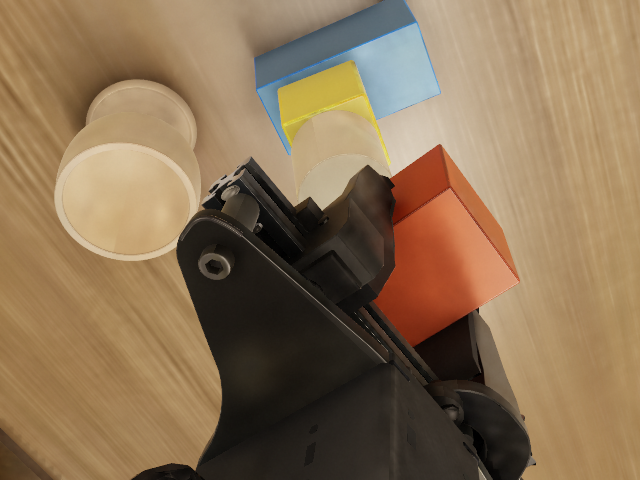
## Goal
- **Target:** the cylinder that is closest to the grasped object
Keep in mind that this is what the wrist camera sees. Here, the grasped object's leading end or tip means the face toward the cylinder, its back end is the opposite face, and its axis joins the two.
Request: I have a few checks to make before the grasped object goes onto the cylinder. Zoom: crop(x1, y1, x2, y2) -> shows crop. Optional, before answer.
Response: crop(180, 90, 540, 450)
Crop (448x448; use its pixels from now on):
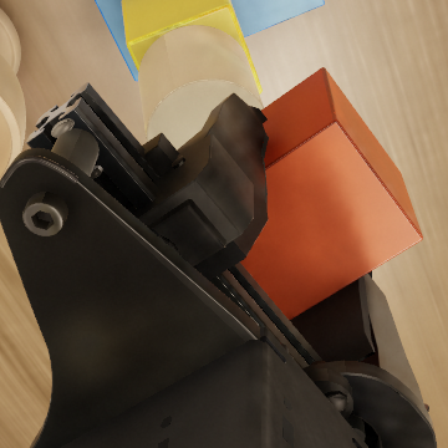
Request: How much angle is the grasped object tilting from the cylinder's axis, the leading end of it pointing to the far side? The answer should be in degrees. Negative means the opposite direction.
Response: 12
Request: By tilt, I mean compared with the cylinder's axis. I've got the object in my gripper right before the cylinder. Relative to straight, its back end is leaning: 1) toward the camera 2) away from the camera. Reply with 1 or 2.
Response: 1
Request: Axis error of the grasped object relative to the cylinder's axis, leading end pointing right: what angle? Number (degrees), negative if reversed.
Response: 6
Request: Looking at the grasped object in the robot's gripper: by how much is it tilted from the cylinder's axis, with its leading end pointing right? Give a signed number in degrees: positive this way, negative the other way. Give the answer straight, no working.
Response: 6
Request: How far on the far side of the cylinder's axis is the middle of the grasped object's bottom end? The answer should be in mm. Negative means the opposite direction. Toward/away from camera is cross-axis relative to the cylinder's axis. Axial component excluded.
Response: -0.3
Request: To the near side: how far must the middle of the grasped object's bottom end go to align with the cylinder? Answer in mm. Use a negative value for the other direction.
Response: -0.3
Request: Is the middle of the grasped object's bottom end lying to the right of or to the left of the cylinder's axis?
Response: right
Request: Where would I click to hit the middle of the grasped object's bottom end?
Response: [246, 199]
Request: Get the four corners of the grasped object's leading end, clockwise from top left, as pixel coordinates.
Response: [95, 224], [323, 65], [403, 172], [178, 315]
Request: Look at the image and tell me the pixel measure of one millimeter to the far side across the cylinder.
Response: 3.5
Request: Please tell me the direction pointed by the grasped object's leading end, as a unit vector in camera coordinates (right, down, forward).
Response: [0.06, -0.42, 0.90]
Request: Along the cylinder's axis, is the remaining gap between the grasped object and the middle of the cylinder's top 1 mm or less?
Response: no
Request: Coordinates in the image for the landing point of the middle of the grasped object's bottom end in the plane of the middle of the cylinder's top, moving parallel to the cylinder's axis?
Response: [227, 127]
